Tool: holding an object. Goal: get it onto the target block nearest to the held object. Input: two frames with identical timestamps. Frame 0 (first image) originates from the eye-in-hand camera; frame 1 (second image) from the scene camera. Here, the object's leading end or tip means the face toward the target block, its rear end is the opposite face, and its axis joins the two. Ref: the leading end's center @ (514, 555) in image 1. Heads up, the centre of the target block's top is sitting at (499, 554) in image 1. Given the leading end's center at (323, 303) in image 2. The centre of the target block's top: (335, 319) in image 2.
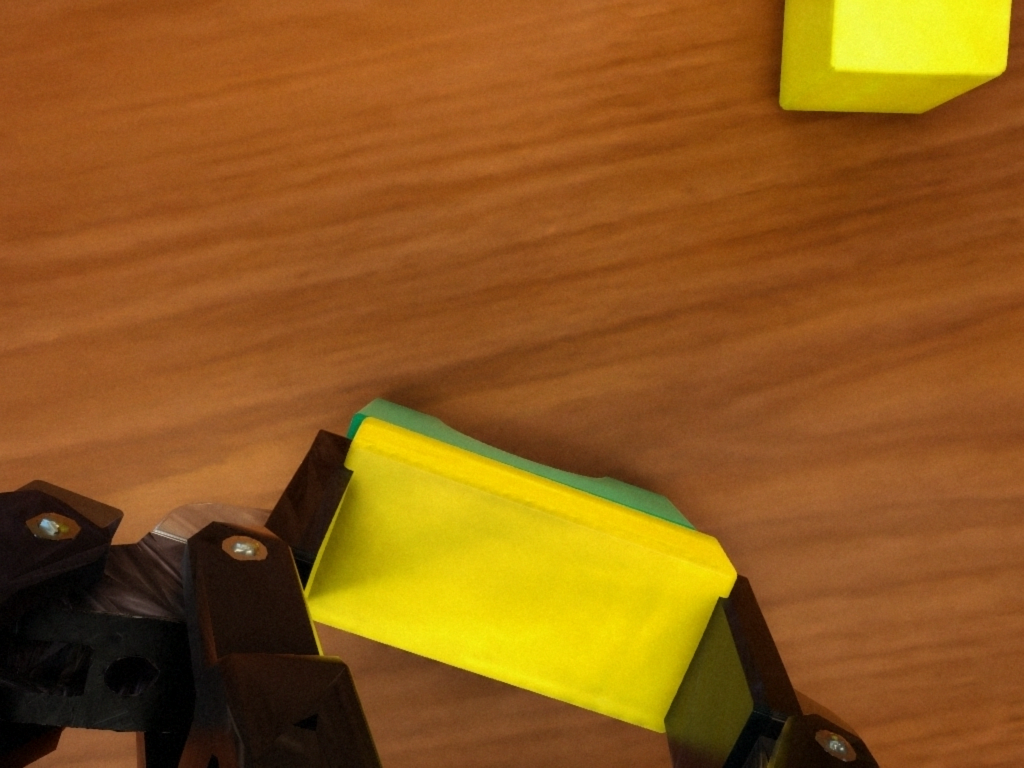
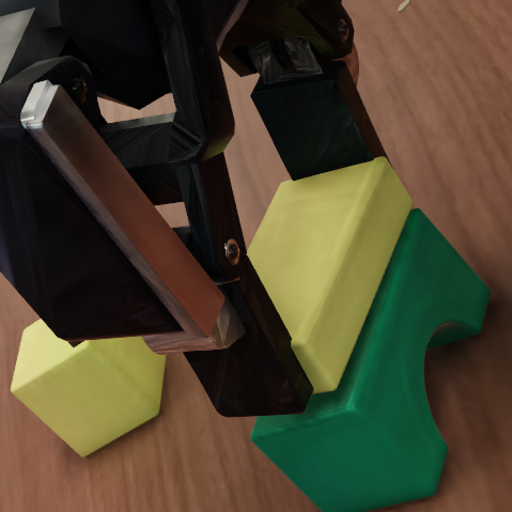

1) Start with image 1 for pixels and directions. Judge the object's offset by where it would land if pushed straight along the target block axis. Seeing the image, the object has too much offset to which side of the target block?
The right
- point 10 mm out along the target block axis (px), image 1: (500, 570)
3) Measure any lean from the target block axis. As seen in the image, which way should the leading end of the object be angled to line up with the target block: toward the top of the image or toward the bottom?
bottom
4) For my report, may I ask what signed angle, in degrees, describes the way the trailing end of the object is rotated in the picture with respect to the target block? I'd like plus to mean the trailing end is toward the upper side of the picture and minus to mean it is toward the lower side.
-8°
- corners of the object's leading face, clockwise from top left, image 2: (310, 227), (416, 202), (337, 392), (224, 411)
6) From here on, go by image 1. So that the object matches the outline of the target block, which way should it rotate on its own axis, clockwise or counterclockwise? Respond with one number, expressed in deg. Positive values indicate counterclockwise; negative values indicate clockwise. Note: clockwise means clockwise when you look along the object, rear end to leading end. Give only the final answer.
1
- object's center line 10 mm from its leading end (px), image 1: (515, 581)
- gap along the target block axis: 3.5 mm
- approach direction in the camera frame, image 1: [-0.02, -0.07, 1.00]
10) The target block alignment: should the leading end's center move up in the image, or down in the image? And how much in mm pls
0.6 mm down
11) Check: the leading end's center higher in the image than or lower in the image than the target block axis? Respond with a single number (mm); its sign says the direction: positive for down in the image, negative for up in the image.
-0.6
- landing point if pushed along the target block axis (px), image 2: (332, 314)
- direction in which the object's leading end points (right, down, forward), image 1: [-0.03, -0.22, 0.98]
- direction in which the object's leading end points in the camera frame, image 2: [0.54, 0.71, 0.45]
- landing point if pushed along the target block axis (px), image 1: (513, 550)
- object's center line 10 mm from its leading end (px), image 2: (300, 270)
